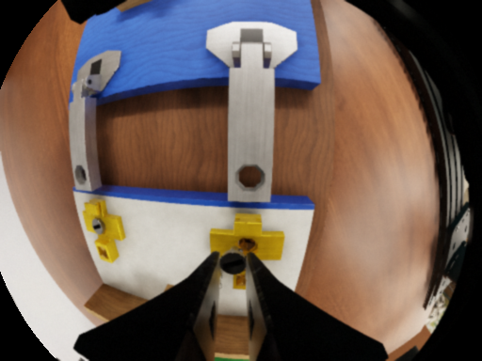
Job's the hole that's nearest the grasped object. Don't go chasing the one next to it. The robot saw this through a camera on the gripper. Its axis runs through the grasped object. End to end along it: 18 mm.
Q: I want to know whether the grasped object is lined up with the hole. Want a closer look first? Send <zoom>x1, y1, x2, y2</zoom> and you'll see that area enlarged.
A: <zoom>190, 190, 290, 290</zoom>
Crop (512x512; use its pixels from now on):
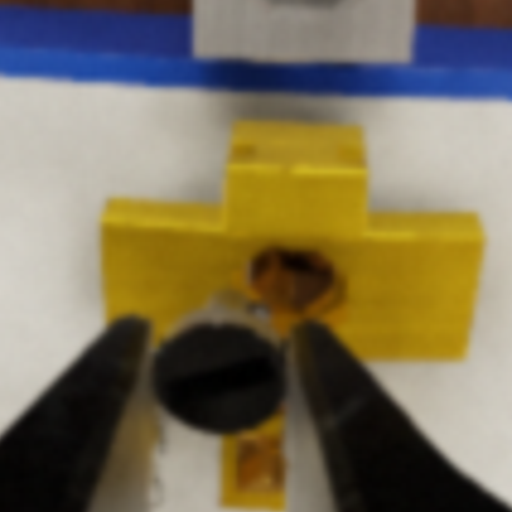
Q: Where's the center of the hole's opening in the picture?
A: (289, 298)
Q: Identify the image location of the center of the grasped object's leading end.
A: (229, 305)
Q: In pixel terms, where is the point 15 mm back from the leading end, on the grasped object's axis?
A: (222, 366)
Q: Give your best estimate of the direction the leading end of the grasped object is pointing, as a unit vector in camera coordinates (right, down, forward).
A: [0.03, -0.08, 1.00]
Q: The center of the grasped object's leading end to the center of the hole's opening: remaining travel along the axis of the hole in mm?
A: 3.5 mm
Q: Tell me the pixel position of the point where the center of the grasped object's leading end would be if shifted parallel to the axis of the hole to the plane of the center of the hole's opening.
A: (232, 290)
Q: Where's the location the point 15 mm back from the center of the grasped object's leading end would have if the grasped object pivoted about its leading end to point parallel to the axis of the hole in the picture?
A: (219, 382)
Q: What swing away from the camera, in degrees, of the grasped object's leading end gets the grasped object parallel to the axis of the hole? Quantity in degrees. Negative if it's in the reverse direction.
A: -9
